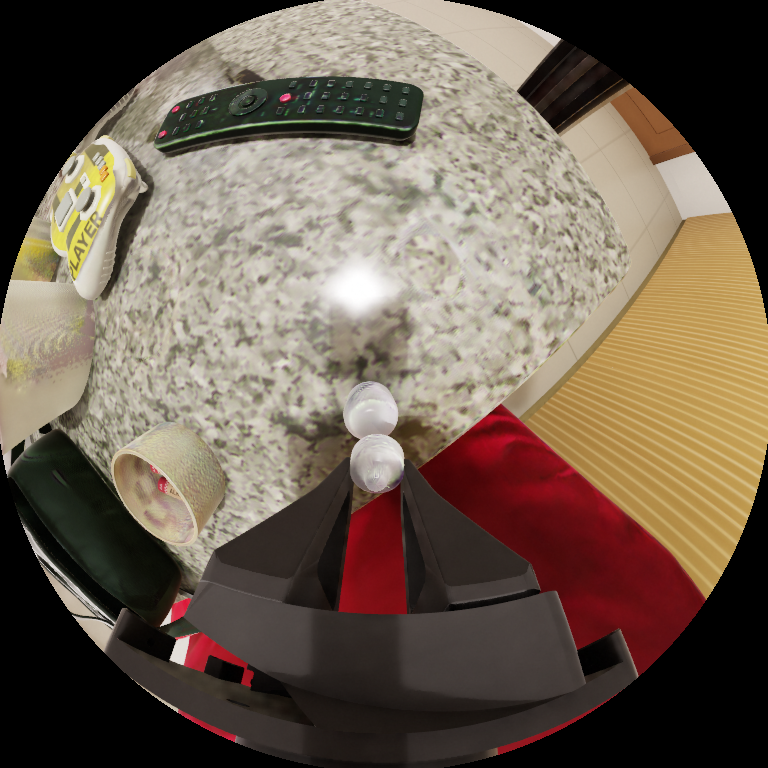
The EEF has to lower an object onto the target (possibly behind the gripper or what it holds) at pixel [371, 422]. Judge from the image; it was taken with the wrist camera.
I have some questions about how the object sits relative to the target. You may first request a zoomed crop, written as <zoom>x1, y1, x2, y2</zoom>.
<zoom>300, 390, 420, 510</zoom>
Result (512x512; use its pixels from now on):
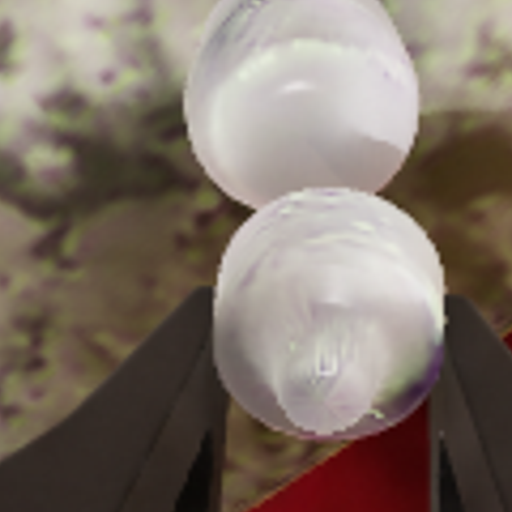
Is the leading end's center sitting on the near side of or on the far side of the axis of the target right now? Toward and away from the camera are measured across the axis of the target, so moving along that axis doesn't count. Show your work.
Leading end at (331, 283), target at (304, 136)
Gap along the axis ≈ 22.5 mm
Pushed straight on, it lands at (322, 190)
Its miss has a component of 54.7 px to the far side
Scale that way ≈ 7.63 px/mm
Offset = 54.7 / 7.63 = 7.2 mm
So: Far side
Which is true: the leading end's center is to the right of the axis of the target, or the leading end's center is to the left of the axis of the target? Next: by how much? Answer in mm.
1.7 mm right
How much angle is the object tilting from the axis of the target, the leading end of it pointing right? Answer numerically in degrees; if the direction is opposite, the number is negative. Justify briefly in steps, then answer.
Leading end at (331, 283)
20 mm back along its center line: (324, 395)
If it were straight, that would be at (343, 396)
The difference has a component of 18.5 px left
At about 11.52 px/mm, that's 18.5 / 11.52 = 1.6 mm
Its back end leans asin(1.6 / 20) = 5° that way, so its leading end points right
So: 5
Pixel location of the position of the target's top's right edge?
(376, 131)
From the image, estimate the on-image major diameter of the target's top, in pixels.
143
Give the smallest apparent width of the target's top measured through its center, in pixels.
131
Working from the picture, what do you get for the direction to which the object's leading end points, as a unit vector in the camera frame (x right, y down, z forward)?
[0.01, -0.25, 0.97]
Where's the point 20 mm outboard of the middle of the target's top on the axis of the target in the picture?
(309, 212)
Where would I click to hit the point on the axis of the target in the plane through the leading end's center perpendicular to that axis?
(309, 223)
